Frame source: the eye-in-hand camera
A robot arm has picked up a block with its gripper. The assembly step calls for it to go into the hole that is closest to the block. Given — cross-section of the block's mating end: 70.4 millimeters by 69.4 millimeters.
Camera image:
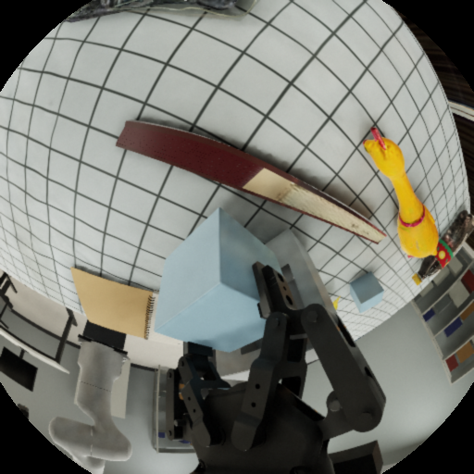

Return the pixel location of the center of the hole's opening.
(266, 309)
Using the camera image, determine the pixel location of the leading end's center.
(253, 303)
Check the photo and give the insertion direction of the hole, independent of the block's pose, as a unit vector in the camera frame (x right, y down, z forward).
[0.65, 0.56, 0.52]
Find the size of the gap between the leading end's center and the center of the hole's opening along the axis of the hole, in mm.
19.6
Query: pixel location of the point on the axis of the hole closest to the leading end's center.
(253, 302)
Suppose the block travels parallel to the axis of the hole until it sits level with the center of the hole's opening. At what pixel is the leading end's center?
(266, 309)
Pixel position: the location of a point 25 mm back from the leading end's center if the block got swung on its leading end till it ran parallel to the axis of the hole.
(234, 292)
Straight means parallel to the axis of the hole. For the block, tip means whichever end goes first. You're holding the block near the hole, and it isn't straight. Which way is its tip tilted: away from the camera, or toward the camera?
toward
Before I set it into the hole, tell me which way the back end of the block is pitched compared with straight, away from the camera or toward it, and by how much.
Away from the camera by 2°
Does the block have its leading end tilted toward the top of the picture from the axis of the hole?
yes
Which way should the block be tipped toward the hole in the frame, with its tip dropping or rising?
dropping
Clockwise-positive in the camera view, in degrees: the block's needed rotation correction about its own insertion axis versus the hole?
2°
